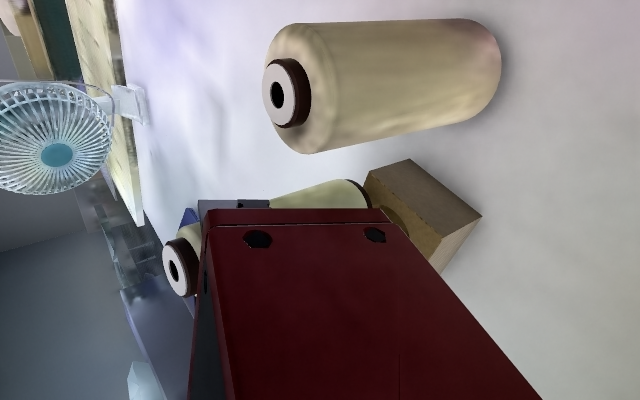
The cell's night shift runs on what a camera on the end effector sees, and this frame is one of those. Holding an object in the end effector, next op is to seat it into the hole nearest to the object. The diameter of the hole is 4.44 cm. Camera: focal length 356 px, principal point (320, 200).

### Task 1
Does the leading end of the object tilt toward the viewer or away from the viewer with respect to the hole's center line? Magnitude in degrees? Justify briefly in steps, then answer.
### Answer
If it were straight, the object would be seen about 51° from end-on
It's seen about 44° from end-on
Its back end leans 51 - 44 = 7° toward the viewer, so its leading end points away from the viewer
=> 7° away

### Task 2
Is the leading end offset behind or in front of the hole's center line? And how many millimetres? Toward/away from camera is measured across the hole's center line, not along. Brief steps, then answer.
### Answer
Leading end at (349, 207), hole at (384, 235)
Gap along the axis ≈ 14.8 mm
Pushed straight in, it lands at (365, 201)
Its miss has a component of 3.4 px away from the viewer
Scale that way ≈ 0.97 px/mm
Offset = 3.4 / 0.97 = 3.5 mm
=> 3.5 mm behind
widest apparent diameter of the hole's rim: 66 px
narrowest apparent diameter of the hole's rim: 44 px
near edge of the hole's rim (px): (406, 228)
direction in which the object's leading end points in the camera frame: [0.72, -0.22, 0.66]
